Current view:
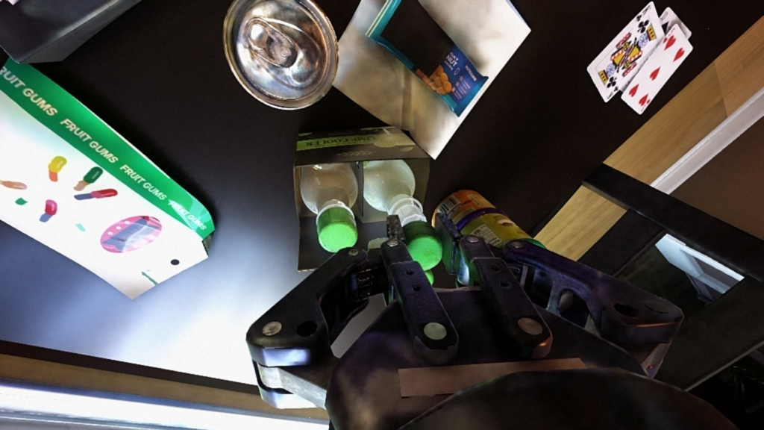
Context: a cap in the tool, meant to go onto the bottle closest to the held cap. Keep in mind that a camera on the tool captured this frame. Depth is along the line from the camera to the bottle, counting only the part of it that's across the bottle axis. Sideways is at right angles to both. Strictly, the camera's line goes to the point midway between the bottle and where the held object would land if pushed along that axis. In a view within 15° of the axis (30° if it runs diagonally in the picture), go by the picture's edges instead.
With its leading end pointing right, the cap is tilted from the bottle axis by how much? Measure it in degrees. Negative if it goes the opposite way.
5
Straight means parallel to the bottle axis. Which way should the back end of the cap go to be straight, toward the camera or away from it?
Away from the camera, by 12°.
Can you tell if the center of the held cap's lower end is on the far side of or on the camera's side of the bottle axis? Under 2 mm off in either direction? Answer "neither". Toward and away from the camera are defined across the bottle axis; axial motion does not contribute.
Camera's side
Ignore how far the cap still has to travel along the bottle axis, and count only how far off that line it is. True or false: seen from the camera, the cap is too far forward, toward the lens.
True
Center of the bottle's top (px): (413, 226)
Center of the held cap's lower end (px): (416, 238)
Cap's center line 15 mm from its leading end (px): (421, 251)
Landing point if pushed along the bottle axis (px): (408, 224)
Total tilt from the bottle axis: 13°
